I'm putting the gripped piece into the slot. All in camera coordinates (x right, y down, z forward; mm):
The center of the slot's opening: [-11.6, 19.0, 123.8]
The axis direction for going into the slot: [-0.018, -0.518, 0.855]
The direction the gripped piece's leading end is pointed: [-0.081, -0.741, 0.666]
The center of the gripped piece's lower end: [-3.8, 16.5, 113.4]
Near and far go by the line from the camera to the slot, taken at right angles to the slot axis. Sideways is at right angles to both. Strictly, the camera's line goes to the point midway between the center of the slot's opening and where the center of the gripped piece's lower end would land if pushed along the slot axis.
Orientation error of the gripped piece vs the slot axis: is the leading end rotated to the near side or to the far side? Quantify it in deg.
Near side, 16°

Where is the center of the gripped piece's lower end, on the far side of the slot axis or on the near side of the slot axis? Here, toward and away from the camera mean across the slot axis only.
Near side

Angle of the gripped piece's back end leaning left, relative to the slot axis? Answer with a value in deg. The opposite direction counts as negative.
-5

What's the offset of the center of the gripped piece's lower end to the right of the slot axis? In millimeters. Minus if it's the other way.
7
